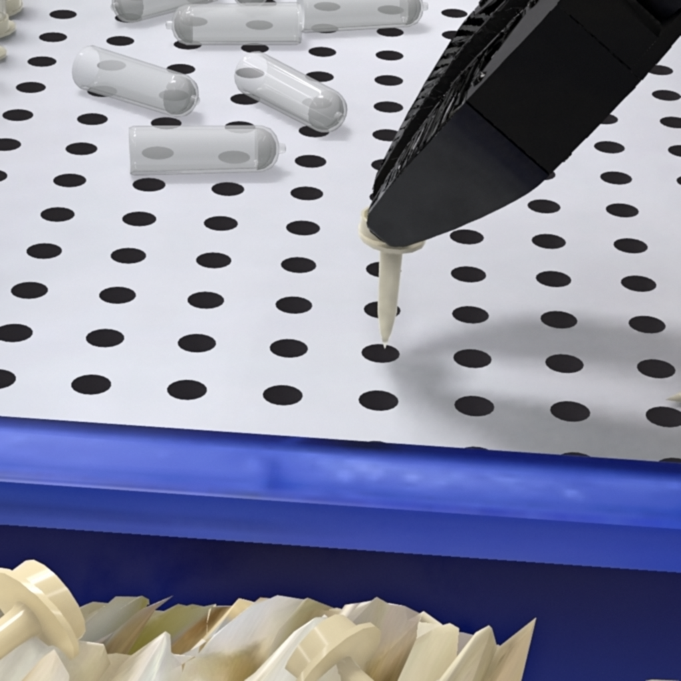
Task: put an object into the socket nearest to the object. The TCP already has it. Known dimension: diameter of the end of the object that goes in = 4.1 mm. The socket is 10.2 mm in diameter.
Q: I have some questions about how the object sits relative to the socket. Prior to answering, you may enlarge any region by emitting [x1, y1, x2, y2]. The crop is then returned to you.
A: [280, 240, 450, 410]
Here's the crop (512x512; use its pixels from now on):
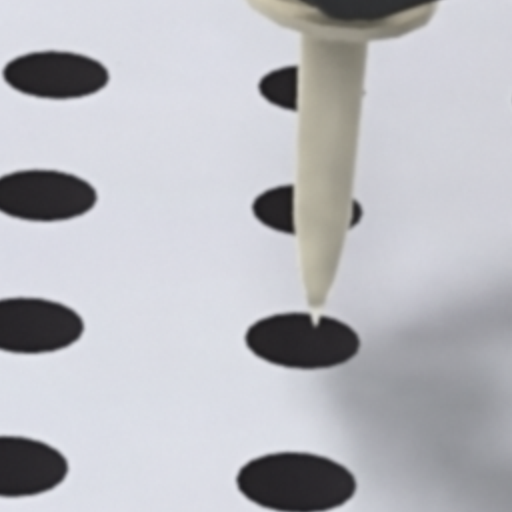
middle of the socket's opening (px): (302, 340)
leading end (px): (315, 327)
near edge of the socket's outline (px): (300, 369)
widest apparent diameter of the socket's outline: 115 px
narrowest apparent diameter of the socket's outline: 57 px
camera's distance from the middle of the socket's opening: 52.6 cm
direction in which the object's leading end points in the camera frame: [-0.05, 0.90, 0.44]
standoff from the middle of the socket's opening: 2.8 mm
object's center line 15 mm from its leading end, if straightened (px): (324, 176)
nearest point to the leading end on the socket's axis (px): (304, 313)
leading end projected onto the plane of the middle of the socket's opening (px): (313, 355)

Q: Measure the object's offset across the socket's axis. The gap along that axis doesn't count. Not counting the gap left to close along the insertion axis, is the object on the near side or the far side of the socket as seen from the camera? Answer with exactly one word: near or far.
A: near

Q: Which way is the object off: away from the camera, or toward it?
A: toward

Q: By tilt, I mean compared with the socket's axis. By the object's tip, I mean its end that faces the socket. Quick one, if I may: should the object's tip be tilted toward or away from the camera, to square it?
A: Away

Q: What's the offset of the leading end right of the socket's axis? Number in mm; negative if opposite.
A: +1.0

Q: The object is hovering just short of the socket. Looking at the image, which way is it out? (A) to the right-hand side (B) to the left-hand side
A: A
